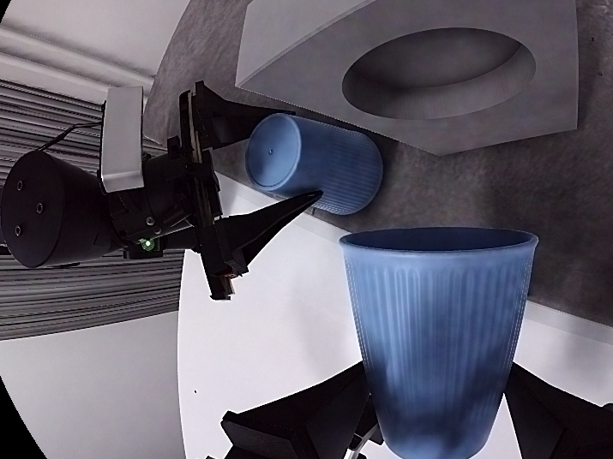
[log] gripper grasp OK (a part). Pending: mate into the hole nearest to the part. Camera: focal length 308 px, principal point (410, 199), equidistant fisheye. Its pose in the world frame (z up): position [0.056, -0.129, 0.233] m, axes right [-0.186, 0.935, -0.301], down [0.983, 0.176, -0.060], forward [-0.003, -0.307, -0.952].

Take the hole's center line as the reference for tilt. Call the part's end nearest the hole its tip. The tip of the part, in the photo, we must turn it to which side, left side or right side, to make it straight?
left
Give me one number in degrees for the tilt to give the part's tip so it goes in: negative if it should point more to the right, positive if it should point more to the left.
+6°
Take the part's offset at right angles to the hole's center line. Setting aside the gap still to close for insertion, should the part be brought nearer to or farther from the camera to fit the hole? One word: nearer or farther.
nearer
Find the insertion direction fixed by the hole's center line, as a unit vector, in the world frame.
[-0.95, -0.30, 0.00]
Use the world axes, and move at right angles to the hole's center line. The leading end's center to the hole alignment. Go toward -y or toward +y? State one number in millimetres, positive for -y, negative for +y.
-9.4
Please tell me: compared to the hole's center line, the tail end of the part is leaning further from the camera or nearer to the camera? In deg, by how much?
Further, 5°
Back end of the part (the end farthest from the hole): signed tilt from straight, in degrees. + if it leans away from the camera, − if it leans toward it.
5°
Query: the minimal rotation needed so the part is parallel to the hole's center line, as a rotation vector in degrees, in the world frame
[1, -4, 7]
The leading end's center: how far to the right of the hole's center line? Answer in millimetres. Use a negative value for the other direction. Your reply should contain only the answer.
-8.9
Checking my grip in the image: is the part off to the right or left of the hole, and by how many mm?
Left, 8.9 mm
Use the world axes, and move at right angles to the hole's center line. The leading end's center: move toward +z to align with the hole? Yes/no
Yes
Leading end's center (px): (438, 235)
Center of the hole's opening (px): (440, 85)
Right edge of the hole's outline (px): (533, 77)
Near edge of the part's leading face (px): (434, 252)
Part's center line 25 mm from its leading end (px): (438, 291)
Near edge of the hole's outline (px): (435, 28)
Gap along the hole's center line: 65.2 mm
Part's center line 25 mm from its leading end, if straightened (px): (444, 292)
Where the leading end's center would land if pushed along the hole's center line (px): (421, 93)
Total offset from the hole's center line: 10.7 mm
